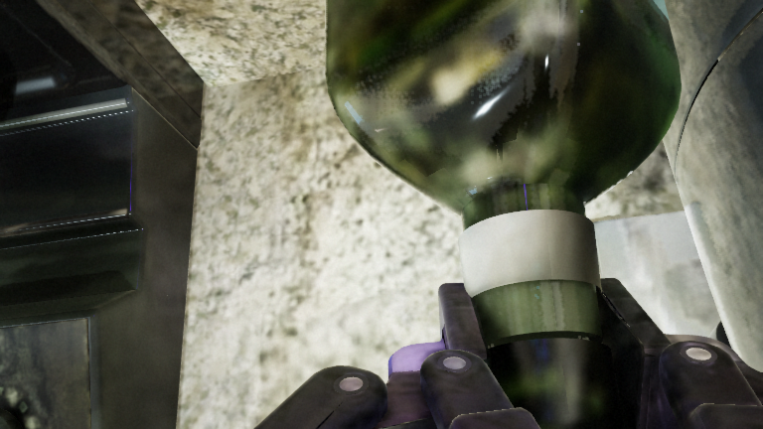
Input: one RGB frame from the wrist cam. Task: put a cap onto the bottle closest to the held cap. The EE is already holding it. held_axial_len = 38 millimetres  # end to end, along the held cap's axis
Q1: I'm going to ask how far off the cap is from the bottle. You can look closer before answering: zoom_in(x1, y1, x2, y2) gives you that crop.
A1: zoom_in(370, 159, 640, 429)
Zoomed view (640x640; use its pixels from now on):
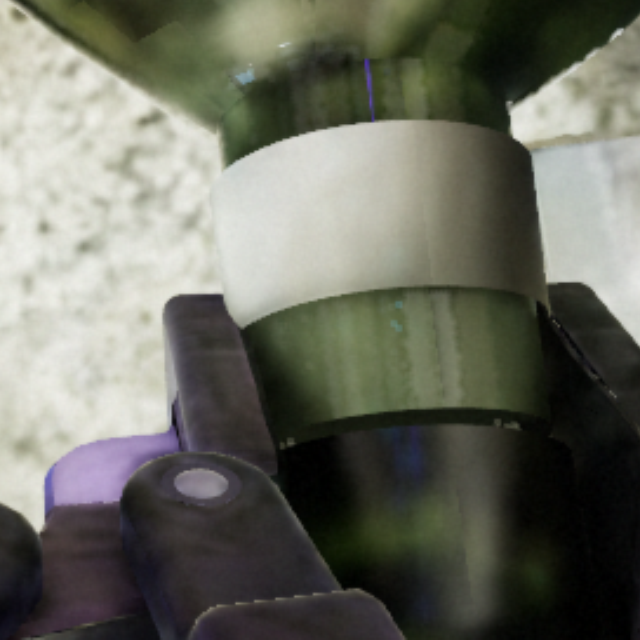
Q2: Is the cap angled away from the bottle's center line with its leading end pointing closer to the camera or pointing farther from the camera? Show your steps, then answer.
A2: If it were straight, the cap would be seen about 79° from end-on
It's seen about 75° from end-on
Its rear end leans 79 - 75 = 4° closer to the camera, so its leading end points farther from the camera
Answer: Farther
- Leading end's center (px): [403, 472]
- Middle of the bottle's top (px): [402, 443]
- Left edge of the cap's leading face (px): [239, 485]
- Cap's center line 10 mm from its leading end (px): [416, 581]
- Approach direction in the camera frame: [-0.04, -0.92, 0.40]
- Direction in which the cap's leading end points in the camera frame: [-0.02, -0.89, 0.45]
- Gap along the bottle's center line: 2.6 mm
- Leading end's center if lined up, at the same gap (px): [405, 471]
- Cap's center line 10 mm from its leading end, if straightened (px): [417, 583]
